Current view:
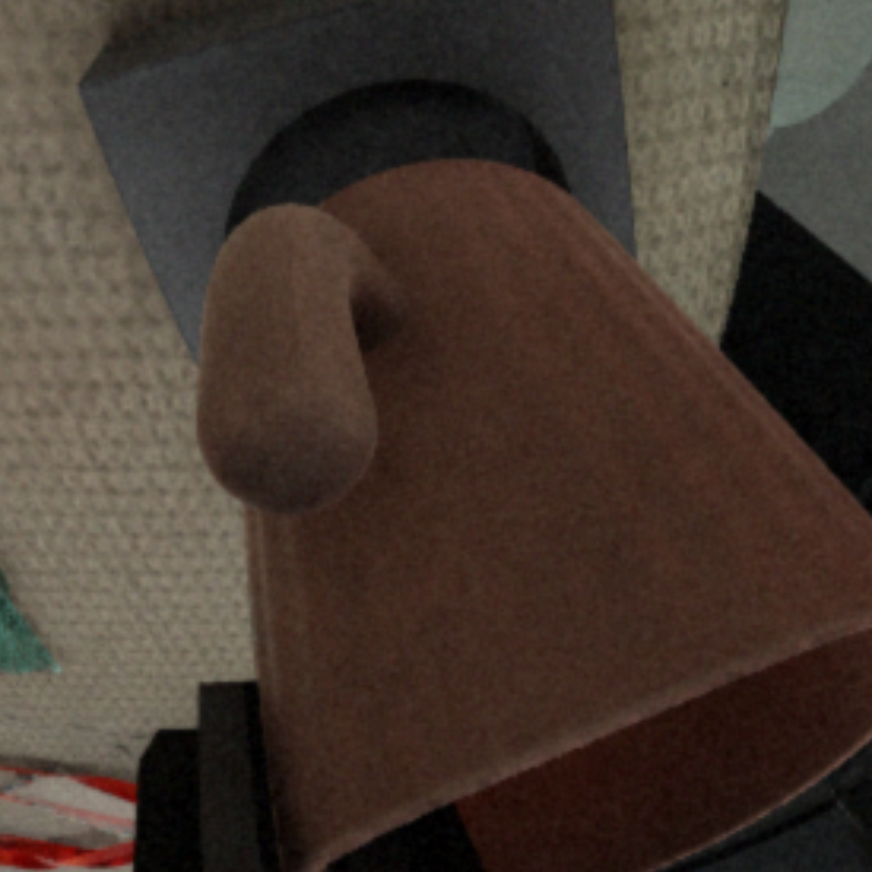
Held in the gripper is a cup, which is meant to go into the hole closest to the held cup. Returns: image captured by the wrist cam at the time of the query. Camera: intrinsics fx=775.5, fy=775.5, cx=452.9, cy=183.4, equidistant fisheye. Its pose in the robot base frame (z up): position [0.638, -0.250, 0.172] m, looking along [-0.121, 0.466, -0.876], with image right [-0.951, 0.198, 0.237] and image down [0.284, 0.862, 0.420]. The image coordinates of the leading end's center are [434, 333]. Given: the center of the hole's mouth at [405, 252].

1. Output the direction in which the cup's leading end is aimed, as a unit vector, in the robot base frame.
[0.02, -0.01, -1.00]
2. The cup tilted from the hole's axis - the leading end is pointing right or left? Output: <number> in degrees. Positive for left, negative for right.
1
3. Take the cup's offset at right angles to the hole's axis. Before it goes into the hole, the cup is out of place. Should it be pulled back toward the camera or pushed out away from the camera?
Pulled back
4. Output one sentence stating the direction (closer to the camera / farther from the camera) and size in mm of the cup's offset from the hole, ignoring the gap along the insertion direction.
The cup is 4.7 mm farther from the camera.
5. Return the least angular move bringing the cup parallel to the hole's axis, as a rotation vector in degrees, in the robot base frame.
[1, 1, 0]
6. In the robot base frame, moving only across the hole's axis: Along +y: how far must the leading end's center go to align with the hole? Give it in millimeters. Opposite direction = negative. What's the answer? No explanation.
-4.7
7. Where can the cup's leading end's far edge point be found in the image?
[480, 453]
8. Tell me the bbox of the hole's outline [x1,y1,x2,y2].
[224, 80, 573, 390]
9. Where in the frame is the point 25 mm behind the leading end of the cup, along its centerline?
[470, 420]
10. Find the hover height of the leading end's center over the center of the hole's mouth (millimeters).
23.8
